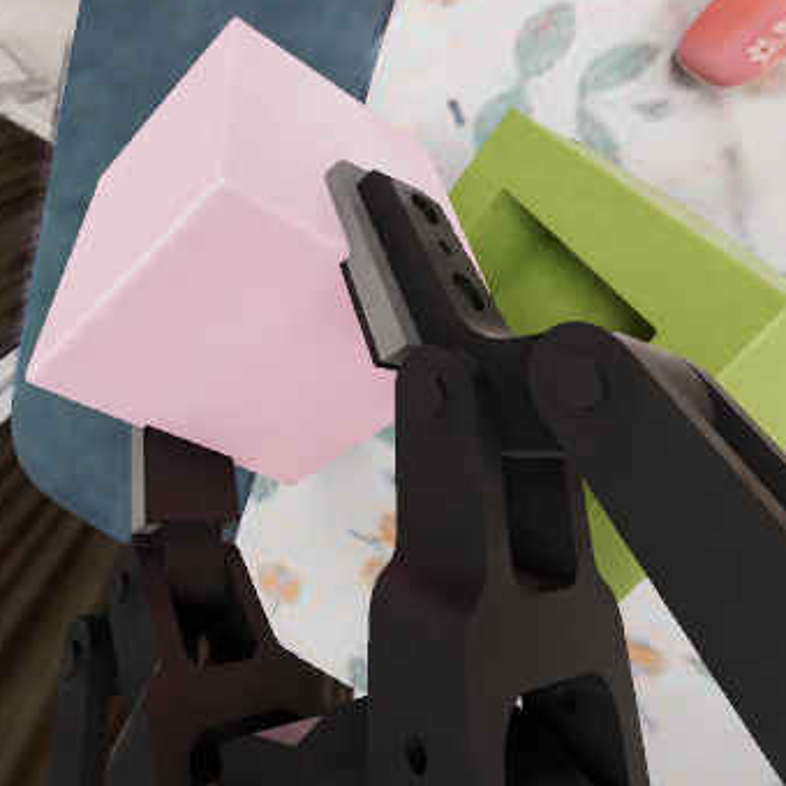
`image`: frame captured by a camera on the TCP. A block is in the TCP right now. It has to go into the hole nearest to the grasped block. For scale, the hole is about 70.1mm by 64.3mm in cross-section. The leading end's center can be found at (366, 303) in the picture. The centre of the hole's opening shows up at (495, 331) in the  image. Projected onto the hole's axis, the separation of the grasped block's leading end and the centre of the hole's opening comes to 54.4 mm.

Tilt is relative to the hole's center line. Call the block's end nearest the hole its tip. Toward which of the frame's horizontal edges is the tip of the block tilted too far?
Toward the bottom edge

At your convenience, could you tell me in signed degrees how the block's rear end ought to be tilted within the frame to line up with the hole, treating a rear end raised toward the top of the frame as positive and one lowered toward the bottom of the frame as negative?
-7°

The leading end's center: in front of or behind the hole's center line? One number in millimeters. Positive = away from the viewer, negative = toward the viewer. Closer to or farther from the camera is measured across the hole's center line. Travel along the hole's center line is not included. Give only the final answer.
-6.1

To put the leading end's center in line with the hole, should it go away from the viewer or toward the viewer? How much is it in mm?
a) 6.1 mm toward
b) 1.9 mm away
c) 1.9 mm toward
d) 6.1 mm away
d

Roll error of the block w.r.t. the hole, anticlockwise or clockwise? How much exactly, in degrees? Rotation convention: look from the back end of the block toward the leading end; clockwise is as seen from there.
12 degrees clockwise

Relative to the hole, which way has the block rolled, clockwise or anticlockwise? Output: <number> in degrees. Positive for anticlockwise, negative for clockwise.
-12
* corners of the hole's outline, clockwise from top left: (503, 186), (659, 331), (486, 517), (392, 332)
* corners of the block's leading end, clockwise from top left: (281, 277), (428, 148), (517, 348), (291, 489)
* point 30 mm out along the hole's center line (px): (423, 305)
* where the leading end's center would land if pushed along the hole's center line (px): (509, 352)
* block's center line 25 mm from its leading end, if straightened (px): (287, 275)
